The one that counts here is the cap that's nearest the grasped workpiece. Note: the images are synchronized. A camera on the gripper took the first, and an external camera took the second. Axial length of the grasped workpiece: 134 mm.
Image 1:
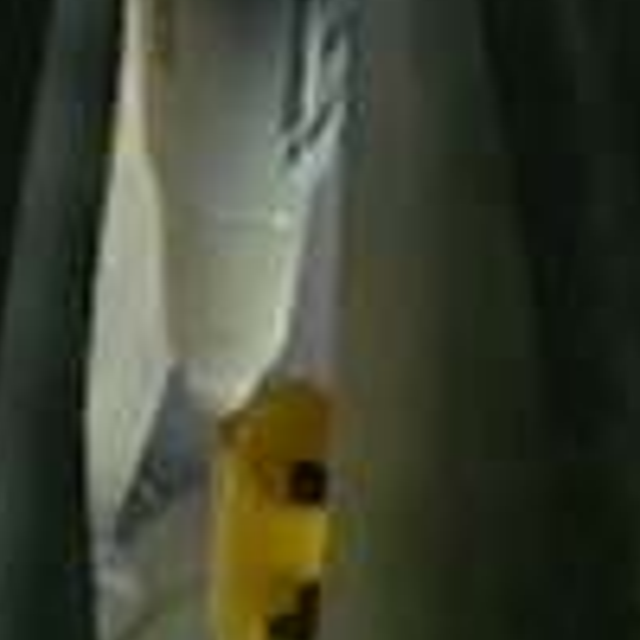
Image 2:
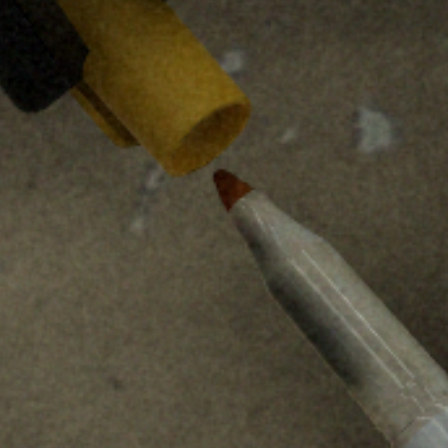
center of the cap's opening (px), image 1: (304, 445)
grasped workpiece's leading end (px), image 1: (218, 414)
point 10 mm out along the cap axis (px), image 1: (314, 384)
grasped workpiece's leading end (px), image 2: (216, 171)
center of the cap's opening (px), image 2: (209, 138)
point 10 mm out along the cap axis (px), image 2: (273, 212)
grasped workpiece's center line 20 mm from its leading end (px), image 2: (340, 316)
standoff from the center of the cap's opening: 1 mm
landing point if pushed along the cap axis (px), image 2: (211, 166)
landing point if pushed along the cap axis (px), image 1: (218, 419)
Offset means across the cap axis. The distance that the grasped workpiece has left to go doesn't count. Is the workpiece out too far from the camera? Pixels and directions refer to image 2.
Yes
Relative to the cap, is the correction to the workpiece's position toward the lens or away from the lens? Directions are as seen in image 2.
Toward the lens
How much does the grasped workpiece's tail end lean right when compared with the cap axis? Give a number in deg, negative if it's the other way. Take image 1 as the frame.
0
